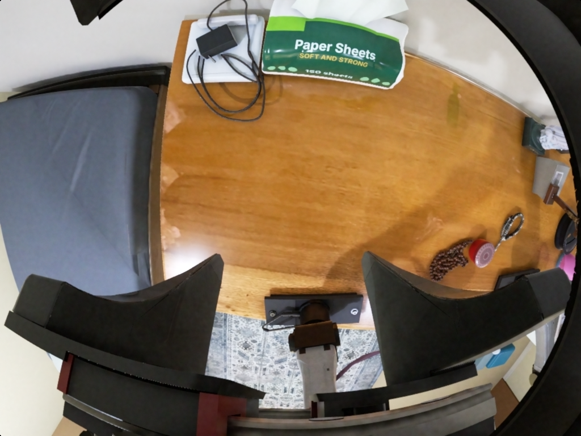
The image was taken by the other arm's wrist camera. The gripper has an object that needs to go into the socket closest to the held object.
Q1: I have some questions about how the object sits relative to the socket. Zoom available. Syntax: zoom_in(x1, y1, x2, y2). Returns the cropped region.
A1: zoom_in(481, 160, 581, 260)
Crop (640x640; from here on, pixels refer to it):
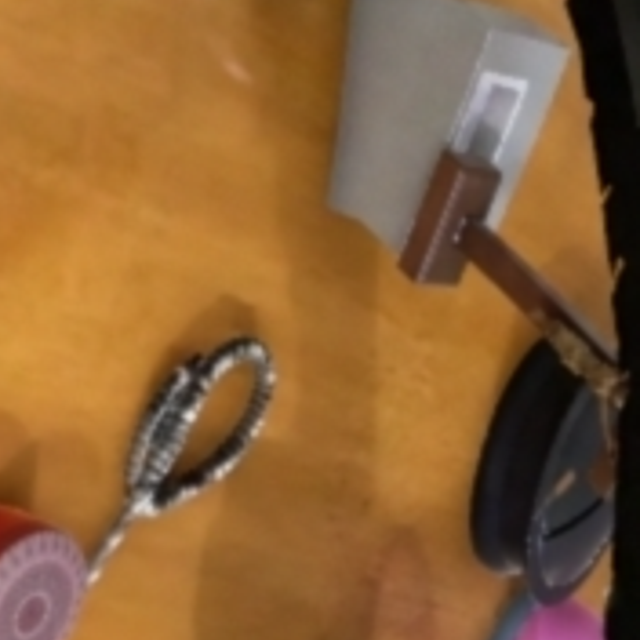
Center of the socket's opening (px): (477, 147)
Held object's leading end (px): (440, 211)
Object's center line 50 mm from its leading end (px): (514, 280)
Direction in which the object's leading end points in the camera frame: [0.11, -0.58, 0.81]
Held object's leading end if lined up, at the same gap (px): (483, 151)
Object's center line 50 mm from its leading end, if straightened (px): (516, 284)
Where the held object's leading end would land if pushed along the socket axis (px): (434, 206)

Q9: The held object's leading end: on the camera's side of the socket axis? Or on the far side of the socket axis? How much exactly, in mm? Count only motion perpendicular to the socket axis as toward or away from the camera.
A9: Can't tell exactly from this view: probably between 15.0 mm to the camera's side and 1.0 mm to the camera's side. I'd look again from closer, or from another side.

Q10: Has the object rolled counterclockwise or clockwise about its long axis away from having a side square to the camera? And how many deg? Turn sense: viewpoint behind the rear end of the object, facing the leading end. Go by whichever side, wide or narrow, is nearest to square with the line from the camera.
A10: Counterclockwise, 19 degrees

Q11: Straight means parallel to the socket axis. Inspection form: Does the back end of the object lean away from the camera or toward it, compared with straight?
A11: The back end leans 4° toward the camera.

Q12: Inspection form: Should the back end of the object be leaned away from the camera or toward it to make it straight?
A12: The back end should be leaned 4° away from the camera.

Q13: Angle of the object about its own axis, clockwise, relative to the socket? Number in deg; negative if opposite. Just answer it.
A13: -2

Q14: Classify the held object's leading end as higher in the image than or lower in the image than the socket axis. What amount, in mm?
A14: Lower, 31.3 mm
